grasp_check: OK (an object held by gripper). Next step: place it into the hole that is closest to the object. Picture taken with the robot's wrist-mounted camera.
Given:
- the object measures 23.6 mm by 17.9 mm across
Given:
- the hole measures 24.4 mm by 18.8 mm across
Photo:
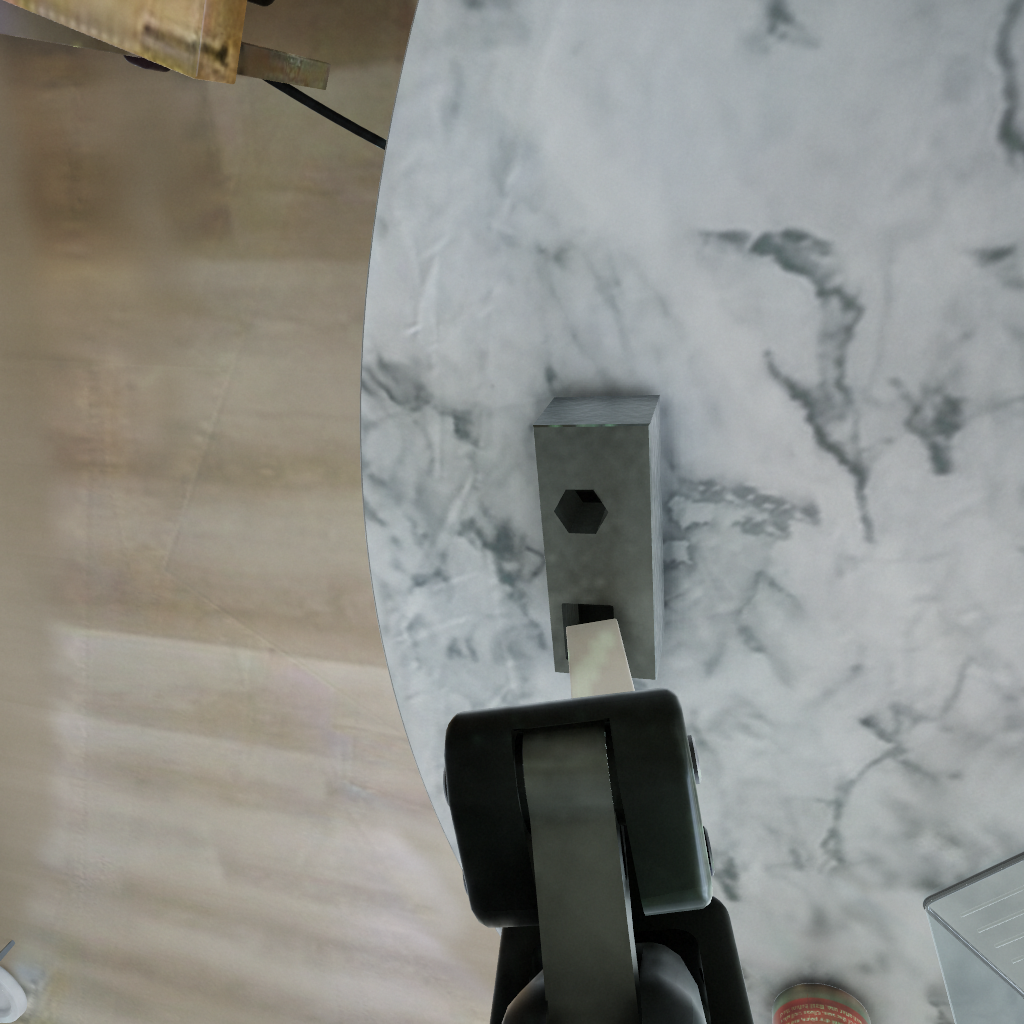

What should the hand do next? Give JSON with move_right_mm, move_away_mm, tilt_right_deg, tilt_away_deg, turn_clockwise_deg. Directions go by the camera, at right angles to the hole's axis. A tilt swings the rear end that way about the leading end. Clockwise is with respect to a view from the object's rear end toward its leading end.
{"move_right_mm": -4.6, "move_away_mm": 0.0, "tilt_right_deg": -9, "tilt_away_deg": 15, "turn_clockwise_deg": 7}
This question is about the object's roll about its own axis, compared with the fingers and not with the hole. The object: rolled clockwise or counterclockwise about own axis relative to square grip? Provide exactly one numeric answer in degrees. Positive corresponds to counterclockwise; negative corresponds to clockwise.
1
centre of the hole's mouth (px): (589, 633)
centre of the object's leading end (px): (596, 653)
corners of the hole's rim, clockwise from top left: (561, 602), (613, 605), (616, 663), (566, 659)
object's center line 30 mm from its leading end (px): (602, 690)
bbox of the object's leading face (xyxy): [565, 617, 627, 687]
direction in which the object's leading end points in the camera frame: [0.04, -0.21, 0.98]
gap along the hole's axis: 10 mm
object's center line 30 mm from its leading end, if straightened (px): (581, 706)
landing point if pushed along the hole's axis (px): (601, 637)
